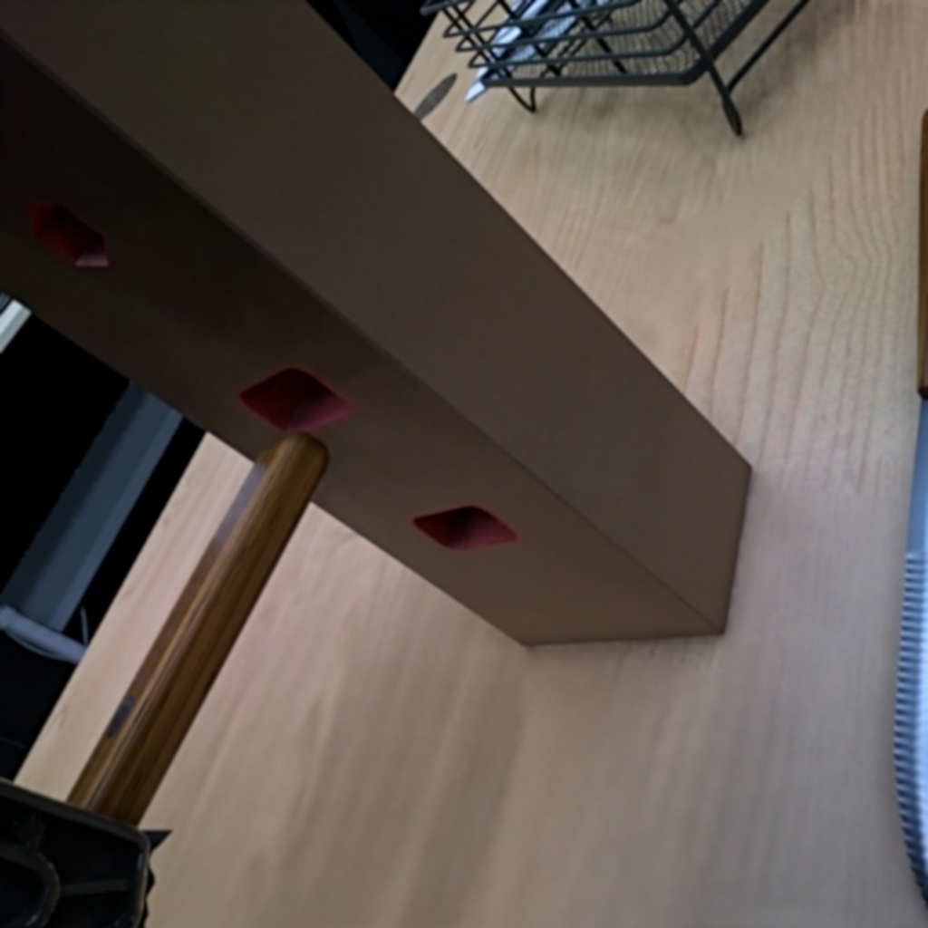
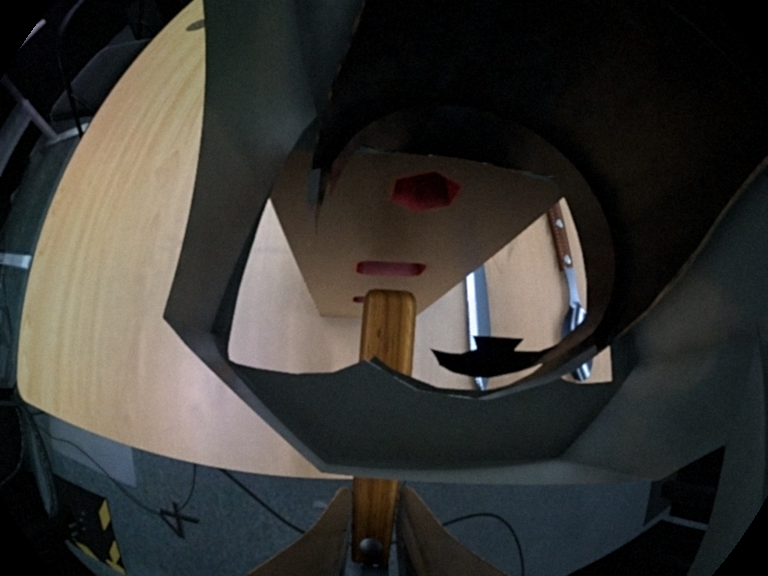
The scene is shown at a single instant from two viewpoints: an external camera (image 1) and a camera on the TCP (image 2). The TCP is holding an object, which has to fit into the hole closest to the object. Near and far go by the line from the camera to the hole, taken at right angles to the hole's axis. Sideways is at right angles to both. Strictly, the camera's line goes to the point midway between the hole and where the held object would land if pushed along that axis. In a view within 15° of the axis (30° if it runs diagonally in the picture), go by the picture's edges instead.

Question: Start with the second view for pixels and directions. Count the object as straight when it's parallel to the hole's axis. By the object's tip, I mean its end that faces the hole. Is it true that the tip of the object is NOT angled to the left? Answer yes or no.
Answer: yes
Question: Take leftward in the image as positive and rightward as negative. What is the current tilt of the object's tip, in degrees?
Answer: -4°
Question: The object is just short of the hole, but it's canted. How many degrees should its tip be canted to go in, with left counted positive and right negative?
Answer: +4°
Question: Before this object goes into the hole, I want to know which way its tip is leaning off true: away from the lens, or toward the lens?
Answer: Away from the lens
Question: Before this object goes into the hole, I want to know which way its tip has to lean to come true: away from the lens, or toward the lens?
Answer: Toward the lens
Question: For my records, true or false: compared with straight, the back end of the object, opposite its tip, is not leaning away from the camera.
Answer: True
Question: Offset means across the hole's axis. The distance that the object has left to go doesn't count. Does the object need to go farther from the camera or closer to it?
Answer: Closer to the camera, by 4.8 mm.
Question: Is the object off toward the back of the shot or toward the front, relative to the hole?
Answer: Toward the back
